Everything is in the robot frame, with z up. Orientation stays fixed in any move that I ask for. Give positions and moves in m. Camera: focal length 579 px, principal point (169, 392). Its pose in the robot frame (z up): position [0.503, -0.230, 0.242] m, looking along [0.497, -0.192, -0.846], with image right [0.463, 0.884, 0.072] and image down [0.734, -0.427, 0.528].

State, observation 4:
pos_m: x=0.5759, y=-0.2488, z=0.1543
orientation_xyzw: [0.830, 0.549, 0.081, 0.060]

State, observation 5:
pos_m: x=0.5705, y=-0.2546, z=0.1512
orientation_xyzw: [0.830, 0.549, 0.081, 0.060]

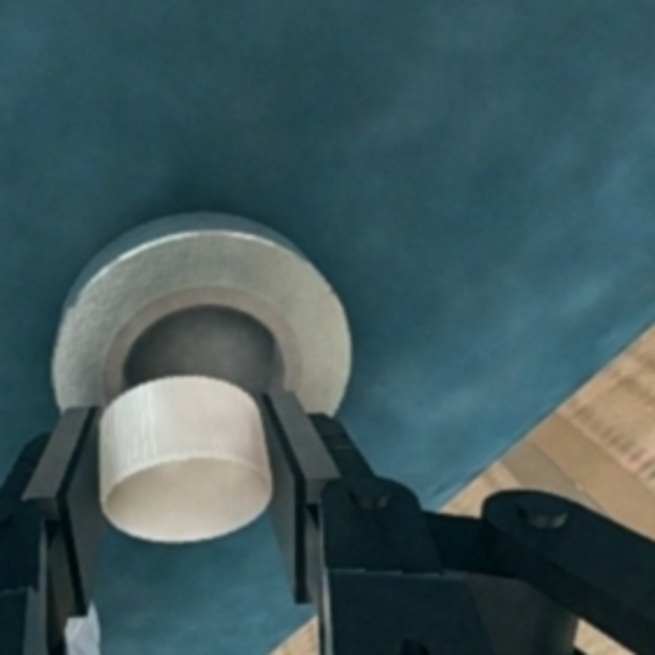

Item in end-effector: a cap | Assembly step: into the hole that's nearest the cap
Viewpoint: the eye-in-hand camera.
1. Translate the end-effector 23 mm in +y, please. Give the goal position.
x=0.5705, y=-0.2316, z=0.1512

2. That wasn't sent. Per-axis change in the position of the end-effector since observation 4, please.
x=-0.0054, y=-0.0058, z=-0.0031

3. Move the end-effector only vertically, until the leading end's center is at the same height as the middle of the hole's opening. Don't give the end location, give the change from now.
x=0.0000, y=0.0000, z=-0.0137
